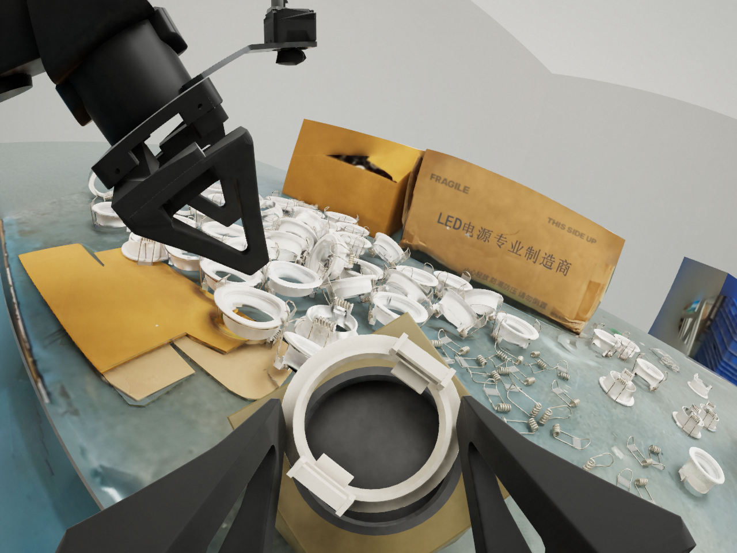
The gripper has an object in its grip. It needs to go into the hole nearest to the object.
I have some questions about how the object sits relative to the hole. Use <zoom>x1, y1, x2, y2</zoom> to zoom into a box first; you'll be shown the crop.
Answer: <zoom>220, 233, 540, 553</zoom>
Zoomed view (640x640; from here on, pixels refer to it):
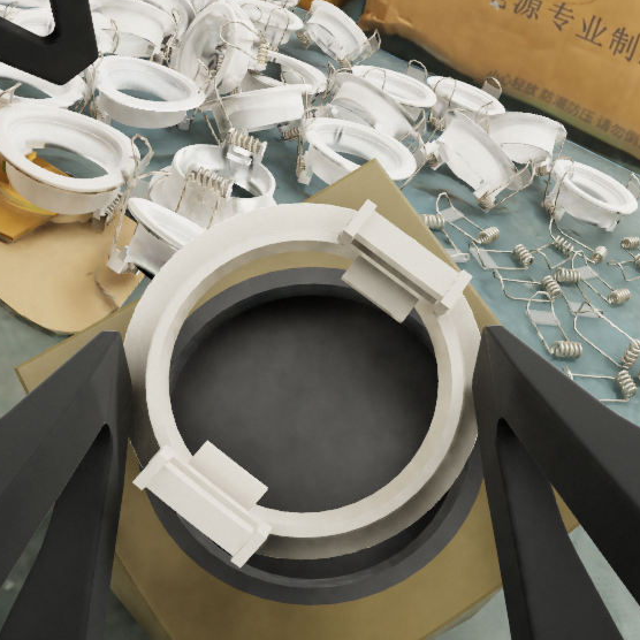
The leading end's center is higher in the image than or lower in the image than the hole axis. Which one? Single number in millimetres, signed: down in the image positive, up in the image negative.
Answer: -8.5
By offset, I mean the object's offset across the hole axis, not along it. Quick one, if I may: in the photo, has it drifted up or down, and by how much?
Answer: Up, 8.5 mm
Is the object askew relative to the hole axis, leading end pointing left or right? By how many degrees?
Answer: left, 1 deg
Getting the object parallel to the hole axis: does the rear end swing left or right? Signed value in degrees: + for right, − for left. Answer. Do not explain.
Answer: -1
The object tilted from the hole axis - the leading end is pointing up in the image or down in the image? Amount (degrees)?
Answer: up, 7 deg
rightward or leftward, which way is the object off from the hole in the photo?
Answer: leftward
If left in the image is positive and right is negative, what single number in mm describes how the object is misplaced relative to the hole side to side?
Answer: +1.7 mm
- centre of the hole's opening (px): [312, 435]
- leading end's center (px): [303, 381]
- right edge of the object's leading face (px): [484, 374]
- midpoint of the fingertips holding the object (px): [302, 362]
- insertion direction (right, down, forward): [0.02, 0.50, 0.87]
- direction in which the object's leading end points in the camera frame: [-0.01, 0.39, 0.92]
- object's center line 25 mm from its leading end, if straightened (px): [302, 363]
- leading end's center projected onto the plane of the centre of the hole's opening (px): [304, 393]
